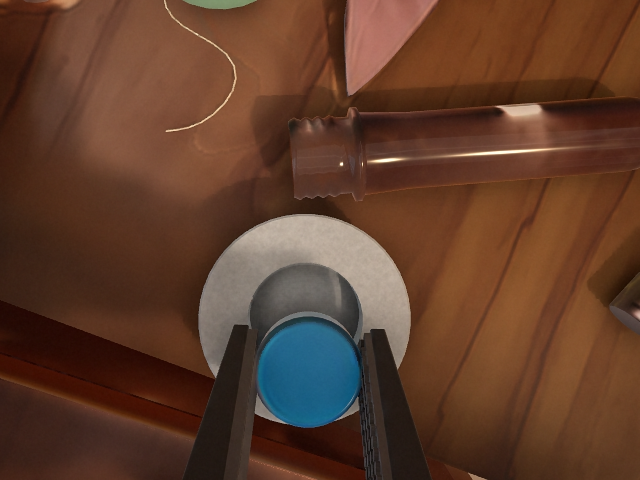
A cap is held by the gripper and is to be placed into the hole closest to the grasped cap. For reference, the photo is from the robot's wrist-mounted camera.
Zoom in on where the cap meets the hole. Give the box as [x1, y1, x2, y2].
[170, 150, 490, 470]
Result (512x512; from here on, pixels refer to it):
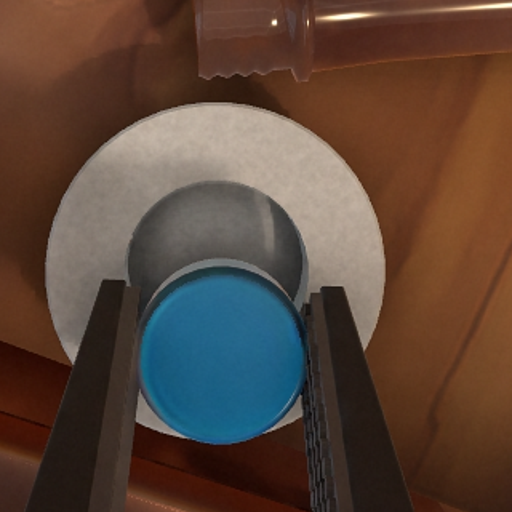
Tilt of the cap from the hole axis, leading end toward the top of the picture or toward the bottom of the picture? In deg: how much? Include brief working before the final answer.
Leading end at (220, 338)
20 mm back along its center line: (221, 355)
If it were straight, that would be at (222, 362)
The difference has a component of 6.8 px toward the top of the picture
At about 5.48 px/mm, that's 6.8 / 5.48 = 1.2 mm
Its rear end leans asin(1.2 / 20) = 3° that way, so its leading end points toward the bottom of the picture
Final answer: down, 3°
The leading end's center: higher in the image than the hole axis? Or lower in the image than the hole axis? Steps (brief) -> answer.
Leading end at (220, 338), hole at (216, 272)
Gap along the axis ≈ 3.2 mm
Pushed straight in, it lands at (220, 335)
Its miss has a component of 62.6 px toward the bottom of the picture
Scale that way ≈ 4.87 px/mm
Offset = 62.6 / 4.87 = 12.9 mm
Final answer: lower
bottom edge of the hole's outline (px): (216, 364)
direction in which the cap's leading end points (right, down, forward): [-0.03, 0.04, 1.00]
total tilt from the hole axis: 4°
